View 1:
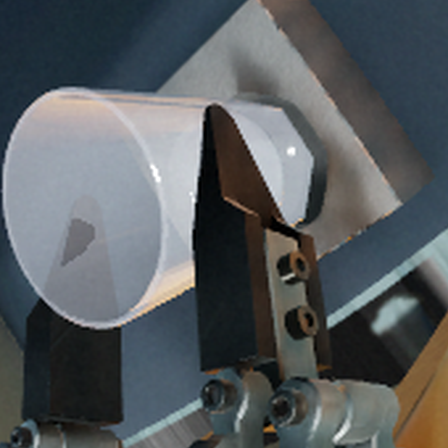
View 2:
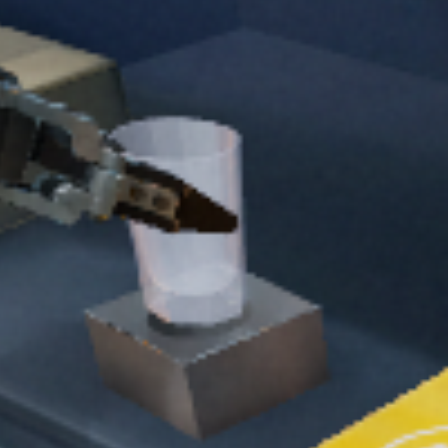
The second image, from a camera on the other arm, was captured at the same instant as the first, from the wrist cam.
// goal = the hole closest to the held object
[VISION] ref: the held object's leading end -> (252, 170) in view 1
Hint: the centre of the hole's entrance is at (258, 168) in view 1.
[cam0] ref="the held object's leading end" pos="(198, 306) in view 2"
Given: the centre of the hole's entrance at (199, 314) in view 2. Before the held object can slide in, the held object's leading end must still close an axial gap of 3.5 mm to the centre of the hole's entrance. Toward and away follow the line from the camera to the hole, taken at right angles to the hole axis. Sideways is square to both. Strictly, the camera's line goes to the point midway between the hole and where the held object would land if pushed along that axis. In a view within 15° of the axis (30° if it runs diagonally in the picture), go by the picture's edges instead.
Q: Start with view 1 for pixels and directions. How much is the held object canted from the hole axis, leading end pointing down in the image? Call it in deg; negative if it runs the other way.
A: +4

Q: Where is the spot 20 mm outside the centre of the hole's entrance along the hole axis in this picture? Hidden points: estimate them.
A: (221, 182)

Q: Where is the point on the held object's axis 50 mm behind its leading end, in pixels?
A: (136, 197)

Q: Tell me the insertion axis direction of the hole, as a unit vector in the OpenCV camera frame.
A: [0.64, -0.07, 0.77]

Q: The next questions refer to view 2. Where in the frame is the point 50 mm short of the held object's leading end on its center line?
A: (181, 189)

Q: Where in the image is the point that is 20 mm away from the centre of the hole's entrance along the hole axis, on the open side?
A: (190, 269)

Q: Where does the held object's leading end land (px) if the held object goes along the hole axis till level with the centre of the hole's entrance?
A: (200, 314)

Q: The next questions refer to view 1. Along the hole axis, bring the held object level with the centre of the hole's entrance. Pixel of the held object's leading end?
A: (258, 168)
